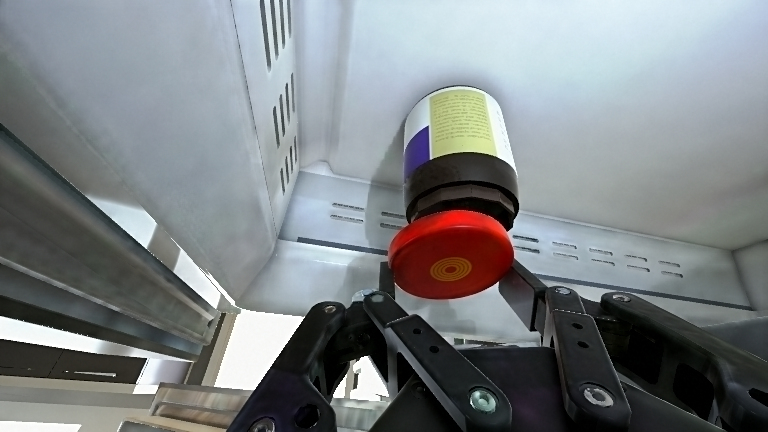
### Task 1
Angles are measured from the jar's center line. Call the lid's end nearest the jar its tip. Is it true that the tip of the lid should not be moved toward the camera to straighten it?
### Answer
No
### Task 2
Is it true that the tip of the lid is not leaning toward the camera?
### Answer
Yes
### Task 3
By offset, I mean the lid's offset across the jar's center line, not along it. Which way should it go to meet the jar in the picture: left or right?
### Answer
Right
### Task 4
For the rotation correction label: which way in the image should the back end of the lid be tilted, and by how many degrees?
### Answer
Left, 8°
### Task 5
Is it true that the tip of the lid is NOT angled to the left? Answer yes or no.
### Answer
no
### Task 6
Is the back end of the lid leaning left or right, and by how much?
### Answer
Right, 8°
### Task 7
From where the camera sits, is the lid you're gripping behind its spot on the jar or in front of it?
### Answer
In front
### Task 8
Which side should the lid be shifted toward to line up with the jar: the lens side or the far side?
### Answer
the far side
